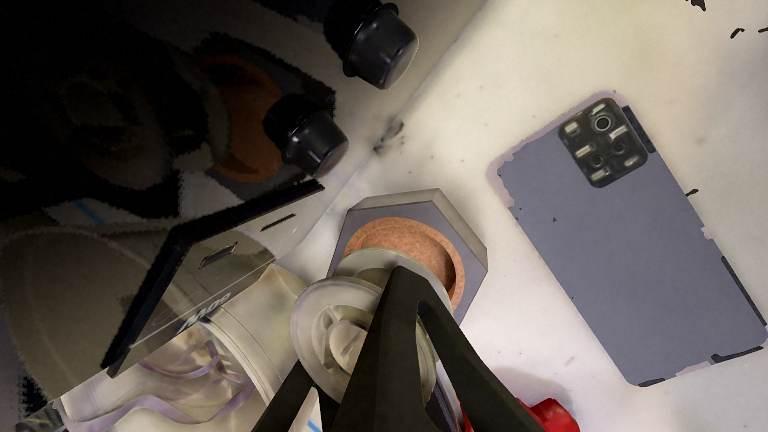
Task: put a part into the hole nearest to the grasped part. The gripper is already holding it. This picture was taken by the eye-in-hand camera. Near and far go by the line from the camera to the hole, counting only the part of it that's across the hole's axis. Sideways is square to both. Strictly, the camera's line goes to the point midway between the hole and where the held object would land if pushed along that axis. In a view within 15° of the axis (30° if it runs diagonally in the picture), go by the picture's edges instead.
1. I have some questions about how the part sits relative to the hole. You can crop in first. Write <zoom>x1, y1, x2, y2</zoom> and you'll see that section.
<zoom>320, 200, 540, 420</zoom>
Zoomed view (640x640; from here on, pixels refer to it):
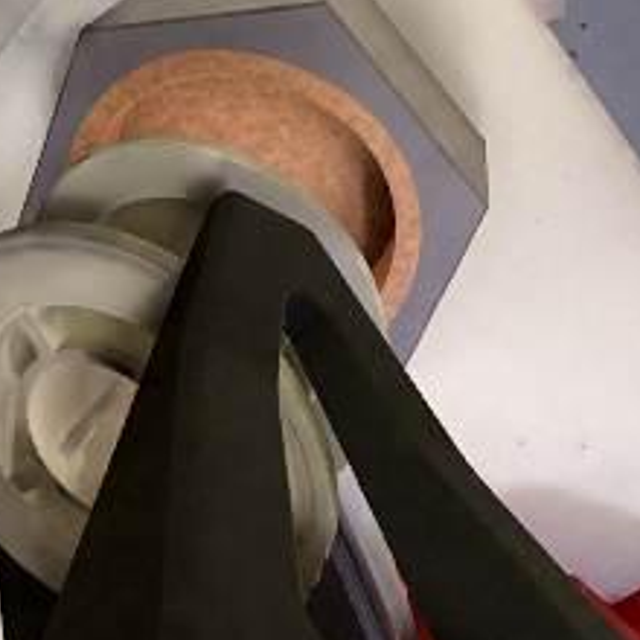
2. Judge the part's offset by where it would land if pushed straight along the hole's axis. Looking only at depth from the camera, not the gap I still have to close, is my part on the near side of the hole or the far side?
It's on the near side.
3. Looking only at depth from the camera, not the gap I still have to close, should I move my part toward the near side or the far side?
Toward the far side.
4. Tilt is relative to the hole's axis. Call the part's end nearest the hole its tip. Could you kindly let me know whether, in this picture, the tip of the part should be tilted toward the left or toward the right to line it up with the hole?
The tip should be tilted toward the left.
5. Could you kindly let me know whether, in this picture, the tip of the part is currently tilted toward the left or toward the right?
The tip is tilted toward the right.
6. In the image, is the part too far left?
No
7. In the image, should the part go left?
Yes
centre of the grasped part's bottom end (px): [197, 316]
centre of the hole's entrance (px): [234, 221]
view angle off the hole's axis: 28 degrees
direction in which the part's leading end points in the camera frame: [0.42, -0.25, 0.87]
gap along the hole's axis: 38.6 mm
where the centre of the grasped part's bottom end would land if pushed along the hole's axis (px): [248, 208]
